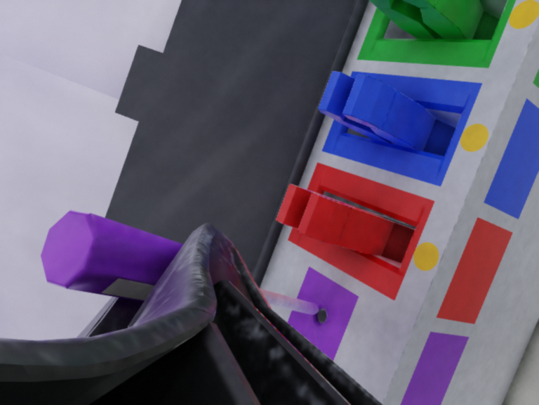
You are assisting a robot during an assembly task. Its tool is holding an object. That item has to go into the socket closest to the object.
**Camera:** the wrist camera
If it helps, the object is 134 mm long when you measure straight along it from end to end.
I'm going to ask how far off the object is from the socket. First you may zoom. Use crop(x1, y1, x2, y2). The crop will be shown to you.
crop(270, 260, 380, 370)
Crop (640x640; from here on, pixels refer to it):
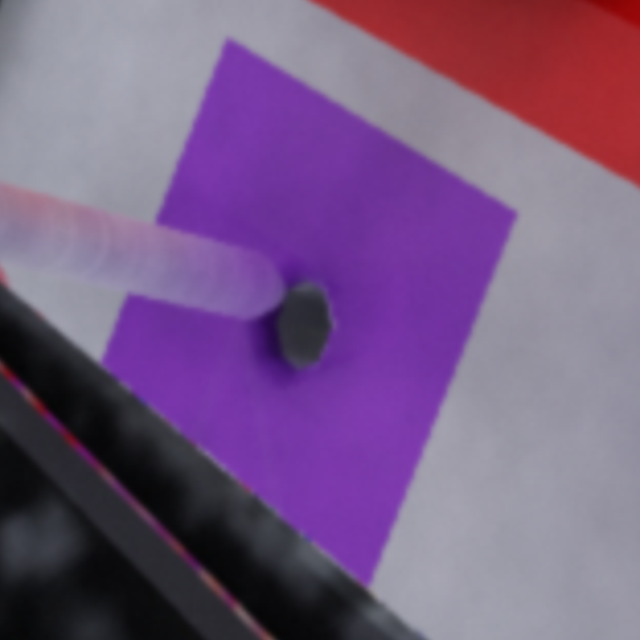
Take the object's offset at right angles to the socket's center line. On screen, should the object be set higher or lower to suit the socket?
lower
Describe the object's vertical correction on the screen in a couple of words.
Move it down
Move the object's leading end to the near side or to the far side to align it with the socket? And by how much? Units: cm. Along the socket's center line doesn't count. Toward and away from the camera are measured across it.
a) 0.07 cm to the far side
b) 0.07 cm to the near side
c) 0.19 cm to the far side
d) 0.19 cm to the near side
c
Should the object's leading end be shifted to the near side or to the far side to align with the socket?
Far side
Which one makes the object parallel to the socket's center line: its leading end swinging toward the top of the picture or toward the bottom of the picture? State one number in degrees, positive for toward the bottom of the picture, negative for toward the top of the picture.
-2
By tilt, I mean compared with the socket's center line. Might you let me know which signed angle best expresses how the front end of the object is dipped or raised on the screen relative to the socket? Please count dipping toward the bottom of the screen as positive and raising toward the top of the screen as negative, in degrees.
+2°
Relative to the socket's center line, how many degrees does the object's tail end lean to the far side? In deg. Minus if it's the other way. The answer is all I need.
-19
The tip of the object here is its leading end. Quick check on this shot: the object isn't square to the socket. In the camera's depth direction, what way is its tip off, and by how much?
Away from the camera, 19°
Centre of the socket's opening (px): [284, 322]
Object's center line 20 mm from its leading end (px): [152, 261]
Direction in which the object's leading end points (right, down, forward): [0.49, 0.28, 0.82]
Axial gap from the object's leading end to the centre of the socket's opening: 0.39 cm
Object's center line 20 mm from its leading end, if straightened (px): [76, 261]
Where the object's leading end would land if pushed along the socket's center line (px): [305, 295]
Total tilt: 19°
